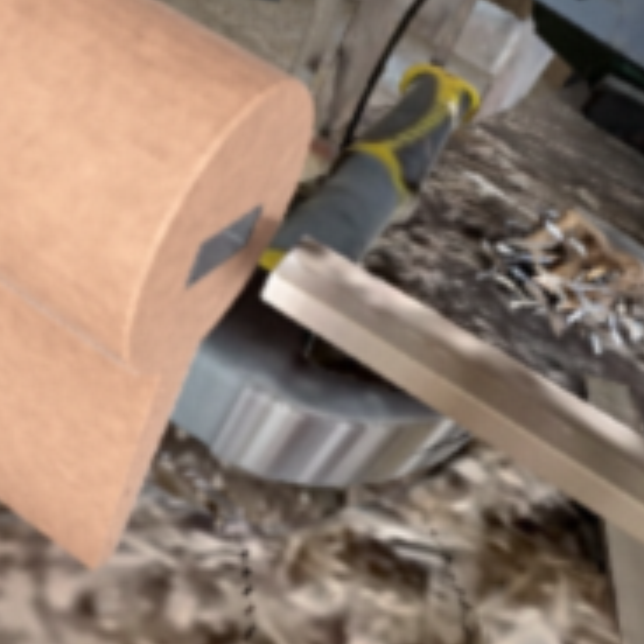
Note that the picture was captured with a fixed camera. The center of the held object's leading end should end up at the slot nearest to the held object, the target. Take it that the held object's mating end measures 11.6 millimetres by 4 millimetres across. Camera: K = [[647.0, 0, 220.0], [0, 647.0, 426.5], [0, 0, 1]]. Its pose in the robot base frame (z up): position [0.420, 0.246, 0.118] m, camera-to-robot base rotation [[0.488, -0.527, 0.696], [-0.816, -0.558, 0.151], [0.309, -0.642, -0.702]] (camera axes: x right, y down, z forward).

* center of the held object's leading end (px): (280, 263)
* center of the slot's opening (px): (225, 244)
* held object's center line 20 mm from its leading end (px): (430, 355)
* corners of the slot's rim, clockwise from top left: (205, 244), (257, 209), (243, 245), (191, 282)
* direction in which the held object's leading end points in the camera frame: [-0.82, -0.55, 0.13]
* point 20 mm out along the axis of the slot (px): (368, 334)
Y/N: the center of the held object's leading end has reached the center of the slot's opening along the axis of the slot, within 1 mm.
no
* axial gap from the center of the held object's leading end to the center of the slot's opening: 7.0 mm
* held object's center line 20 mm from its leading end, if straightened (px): (429, 356)
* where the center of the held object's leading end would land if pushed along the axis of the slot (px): (231, 232)
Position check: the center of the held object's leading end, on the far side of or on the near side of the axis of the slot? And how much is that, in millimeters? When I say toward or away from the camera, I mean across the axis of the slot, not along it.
near side, 0.8 mm
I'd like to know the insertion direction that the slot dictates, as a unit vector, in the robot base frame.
[0.00, 1.00, 0.00]
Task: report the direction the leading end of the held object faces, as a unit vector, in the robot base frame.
[-0.02, 1.00, 0.01]
